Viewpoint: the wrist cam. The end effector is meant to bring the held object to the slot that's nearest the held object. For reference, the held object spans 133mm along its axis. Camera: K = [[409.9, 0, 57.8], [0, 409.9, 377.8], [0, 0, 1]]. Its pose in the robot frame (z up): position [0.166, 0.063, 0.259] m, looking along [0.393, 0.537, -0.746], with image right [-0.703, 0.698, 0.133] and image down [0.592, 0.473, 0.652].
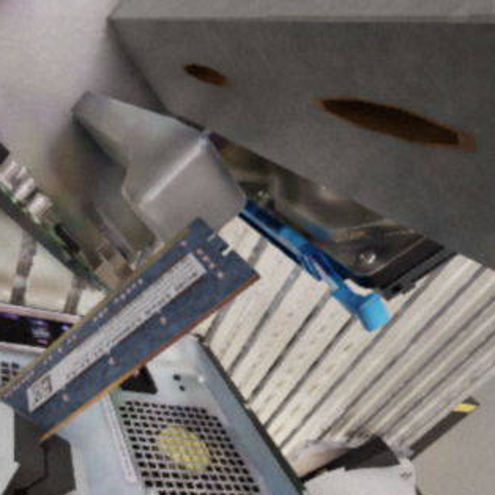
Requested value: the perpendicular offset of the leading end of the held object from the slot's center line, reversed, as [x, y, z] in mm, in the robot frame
[0.0, -1.0, 2.2]

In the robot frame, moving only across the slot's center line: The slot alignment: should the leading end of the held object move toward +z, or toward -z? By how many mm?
2.2 mm +z

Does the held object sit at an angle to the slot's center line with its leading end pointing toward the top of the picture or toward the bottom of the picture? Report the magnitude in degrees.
1° down

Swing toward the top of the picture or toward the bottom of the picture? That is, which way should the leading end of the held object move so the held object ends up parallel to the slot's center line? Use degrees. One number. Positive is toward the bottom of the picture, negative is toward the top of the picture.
-1

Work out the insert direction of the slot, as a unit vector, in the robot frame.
[-1.00, 0.00, 0.00]

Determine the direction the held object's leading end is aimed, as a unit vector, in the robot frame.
[-1.00, 0.01, 0.01]

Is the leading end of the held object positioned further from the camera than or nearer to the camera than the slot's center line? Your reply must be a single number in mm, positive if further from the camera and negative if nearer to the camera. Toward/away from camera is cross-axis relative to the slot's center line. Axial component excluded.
2.4
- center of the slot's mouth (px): (379, 118)
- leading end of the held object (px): (226, 242)
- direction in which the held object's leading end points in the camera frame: [0.71, -0.58, -0.40]
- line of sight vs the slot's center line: 68°
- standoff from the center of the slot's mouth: 31.7 mm
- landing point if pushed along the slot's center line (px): (372, 121)
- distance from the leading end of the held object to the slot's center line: 2.5 mm
